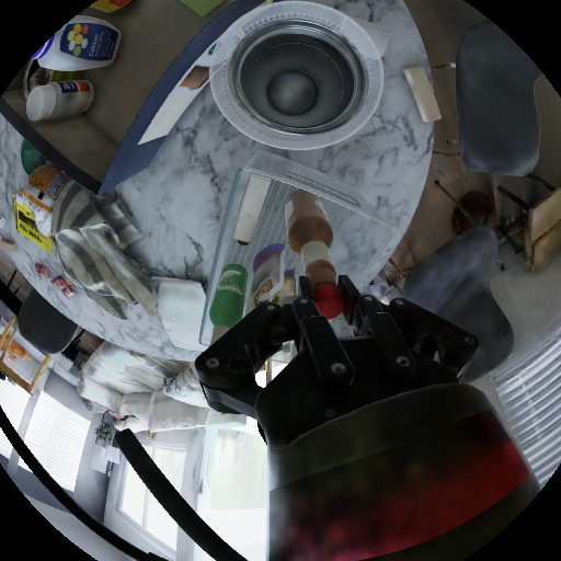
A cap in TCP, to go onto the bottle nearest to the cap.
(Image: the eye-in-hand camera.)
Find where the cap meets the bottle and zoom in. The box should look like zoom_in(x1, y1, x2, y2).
zoom_in(270, 250, 380, 360)
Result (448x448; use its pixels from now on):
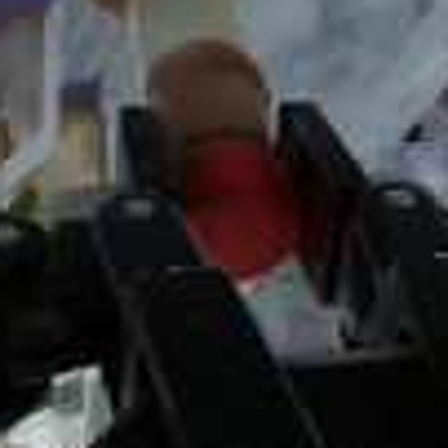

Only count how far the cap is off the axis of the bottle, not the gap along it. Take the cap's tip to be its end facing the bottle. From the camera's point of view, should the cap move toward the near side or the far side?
Toward the far side.

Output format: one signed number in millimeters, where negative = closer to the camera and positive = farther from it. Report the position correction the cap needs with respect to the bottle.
2
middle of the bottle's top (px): [219, 172]
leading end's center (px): [221, 190]
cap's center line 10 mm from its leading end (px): [229, 231]
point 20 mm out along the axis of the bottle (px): [234, 251]
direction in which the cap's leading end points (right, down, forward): [0.00, -0.65, 0.76]
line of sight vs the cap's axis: 46 deg
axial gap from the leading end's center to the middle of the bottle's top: 7 mm
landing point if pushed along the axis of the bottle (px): [216, 165]
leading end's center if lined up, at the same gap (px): [224, 197]
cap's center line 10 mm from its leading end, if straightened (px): [229, 231]
